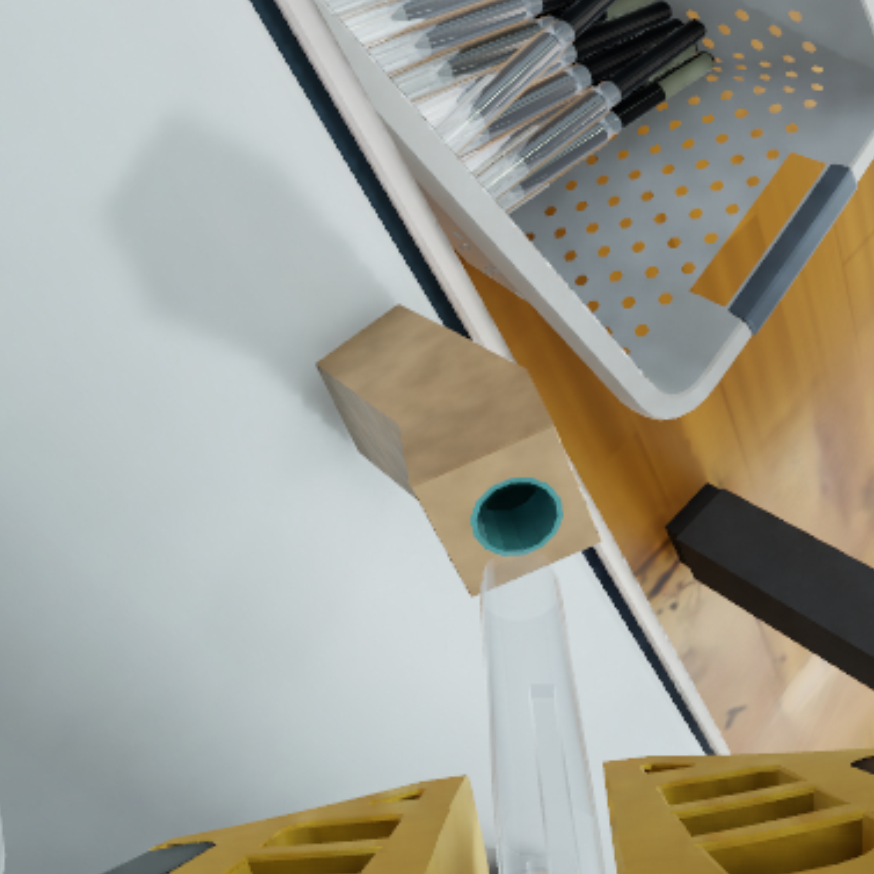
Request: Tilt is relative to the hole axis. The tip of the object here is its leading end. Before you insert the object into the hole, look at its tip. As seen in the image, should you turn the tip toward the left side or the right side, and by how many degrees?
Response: The left side, 8 degrees
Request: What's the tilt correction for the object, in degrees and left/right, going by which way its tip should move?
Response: 8° left
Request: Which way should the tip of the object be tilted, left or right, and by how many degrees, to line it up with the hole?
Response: Left, 8 degrees
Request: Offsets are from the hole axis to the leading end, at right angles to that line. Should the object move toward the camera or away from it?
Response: toward
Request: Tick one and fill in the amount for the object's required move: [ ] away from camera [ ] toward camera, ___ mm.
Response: Toward camera, 3 mm
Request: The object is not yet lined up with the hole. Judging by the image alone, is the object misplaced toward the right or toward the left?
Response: Toward the left
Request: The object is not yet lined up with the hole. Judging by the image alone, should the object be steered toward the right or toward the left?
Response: Toward the right
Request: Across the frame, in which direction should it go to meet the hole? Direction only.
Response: right
